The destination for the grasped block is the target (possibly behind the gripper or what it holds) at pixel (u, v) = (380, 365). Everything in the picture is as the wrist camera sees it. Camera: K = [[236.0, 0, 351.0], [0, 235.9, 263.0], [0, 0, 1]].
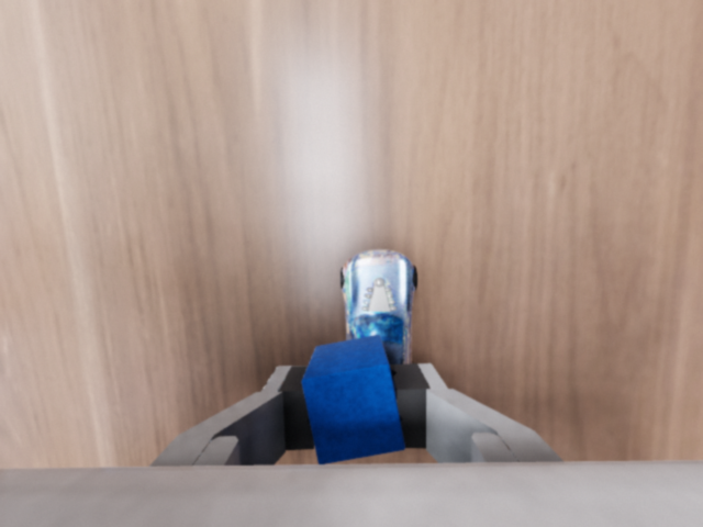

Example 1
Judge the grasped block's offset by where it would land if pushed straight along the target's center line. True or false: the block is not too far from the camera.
True
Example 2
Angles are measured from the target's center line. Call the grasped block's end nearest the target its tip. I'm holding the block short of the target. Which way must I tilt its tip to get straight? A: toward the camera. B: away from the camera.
A
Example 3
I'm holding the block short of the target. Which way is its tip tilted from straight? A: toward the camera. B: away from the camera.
B
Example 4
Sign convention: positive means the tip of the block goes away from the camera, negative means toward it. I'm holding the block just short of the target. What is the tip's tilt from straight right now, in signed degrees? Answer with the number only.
4
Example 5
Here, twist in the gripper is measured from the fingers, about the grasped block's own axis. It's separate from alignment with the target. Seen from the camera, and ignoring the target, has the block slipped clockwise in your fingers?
No
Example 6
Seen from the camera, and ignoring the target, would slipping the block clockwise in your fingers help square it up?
Yes
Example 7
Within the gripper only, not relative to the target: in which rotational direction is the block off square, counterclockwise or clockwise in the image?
Counterclockwise
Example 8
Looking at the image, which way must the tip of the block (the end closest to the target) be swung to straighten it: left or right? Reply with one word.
right
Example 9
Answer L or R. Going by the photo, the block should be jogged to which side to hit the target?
R
